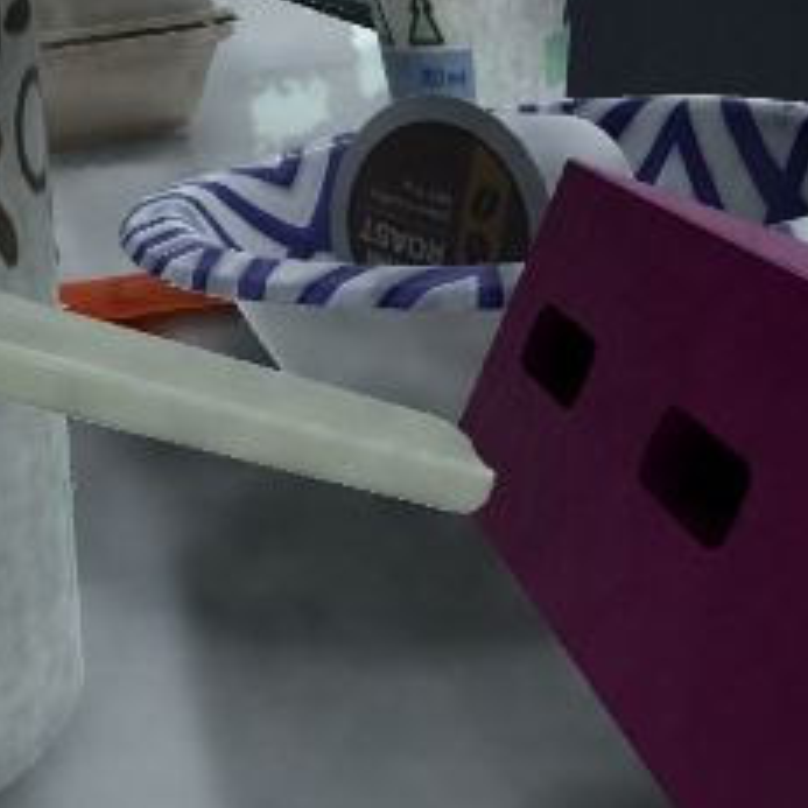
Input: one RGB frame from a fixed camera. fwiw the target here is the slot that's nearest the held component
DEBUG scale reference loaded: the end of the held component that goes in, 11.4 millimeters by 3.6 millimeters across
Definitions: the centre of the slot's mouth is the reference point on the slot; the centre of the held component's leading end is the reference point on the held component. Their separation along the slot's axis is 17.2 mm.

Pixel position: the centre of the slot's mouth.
(691, 474)
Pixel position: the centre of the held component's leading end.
(475, 470)
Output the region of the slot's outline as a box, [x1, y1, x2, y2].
[632, 397, 759, 560]
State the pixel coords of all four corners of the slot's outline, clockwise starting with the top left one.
(668, 397), (759, 471), (717, 560), (632, 476)
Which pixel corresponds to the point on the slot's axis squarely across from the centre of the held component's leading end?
(487, 414)
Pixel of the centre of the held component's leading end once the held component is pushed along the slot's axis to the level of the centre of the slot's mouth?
(681, 528)
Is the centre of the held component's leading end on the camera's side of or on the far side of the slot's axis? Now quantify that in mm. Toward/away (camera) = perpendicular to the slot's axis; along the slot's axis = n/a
camera's side, 1 mm
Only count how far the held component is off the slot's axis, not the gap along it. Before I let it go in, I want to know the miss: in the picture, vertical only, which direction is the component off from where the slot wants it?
Down
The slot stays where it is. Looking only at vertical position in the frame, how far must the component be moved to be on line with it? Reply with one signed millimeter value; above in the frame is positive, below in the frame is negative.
+4 mm
